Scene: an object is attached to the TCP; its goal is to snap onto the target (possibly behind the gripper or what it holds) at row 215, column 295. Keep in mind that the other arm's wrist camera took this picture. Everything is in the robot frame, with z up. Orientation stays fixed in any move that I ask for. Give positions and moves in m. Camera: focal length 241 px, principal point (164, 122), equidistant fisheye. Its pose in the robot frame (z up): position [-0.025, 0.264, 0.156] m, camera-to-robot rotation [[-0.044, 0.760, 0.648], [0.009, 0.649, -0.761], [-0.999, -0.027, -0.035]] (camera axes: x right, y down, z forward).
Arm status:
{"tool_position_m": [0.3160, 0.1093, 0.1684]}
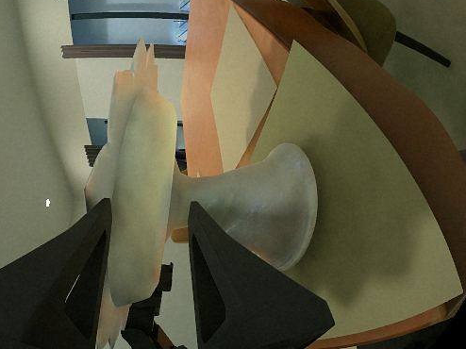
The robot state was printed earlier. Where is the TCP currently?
[0.3160, 0.1093, 0.1684]
